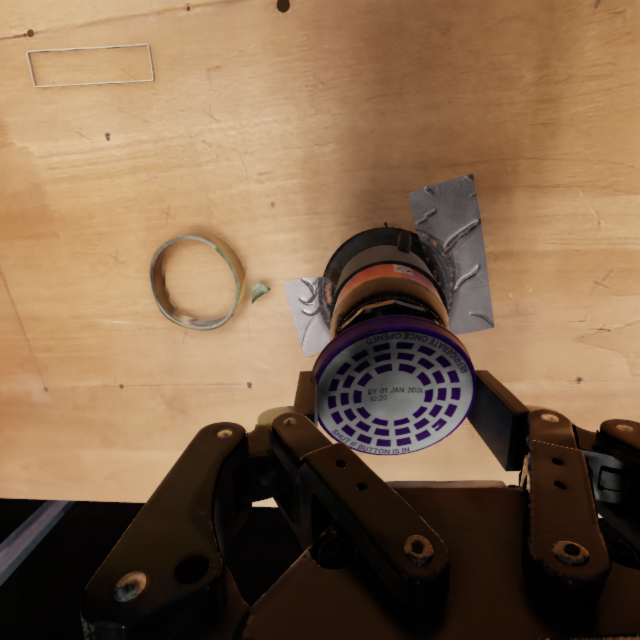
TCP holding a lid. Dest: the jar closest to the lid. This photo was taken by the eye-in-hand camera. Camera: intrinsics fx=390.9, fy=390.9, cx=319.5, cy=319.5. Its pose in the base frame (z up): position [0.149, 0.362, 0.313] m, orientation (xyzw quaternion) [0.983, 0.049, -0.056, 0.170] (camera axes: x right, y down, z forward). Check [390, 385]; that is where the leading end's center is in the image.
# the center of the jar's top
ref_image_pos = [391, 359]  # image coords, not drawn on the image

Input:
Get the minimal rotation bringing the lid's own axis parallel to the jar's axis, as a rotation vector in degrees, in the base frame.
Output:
[-9, -8, 0]
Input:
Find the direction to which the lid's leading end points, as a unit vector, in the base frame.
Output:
[-0.14, 0.16, -0.98]
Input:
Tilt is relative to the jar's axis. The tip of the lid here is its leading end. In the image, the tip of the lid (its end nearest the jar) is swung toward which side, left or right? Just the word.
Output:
left
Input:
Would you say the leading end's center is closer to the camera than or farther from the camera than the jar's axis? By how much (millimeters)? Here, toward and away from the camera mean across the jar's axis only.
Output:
7.1 mm closer
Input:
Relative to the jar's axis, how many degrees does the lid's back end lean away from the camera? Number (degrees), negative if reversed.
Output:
+11
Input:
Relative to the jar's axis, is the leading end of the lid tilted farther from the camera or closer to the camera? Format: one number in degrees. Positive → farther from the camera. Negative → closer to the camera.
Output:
-11
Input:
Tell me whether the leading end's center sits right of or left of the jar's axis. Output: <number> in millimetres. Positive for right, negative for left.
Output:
-1.6
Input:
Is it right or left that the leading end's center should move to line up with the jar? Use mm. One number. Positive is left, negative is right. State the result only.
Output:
-1.6
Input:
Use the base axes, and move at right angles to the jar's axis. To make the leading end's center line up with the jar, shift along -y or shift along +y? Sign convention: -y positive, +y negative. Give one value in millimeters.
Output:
+6.6
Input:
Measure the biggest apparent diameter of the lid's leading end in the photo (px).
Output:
163
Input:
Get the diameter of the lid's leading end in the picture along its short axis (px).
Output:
127
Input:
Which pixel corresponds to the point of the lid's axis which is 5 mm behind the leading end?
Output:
[392, 393]
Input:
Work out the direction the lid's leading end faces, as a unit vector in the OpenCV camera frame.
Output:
[0.00, -0.49, 0.87]
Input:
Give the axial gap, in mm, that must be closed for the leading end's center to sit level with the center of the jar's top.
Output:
40.7 mm
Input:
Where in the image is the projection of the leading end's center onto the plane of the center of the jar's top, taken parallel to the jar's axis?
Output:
[387, 346]
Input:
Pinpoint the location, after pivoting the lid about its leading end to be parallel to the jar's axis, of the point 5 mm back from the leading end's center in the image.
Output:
[390, 391]
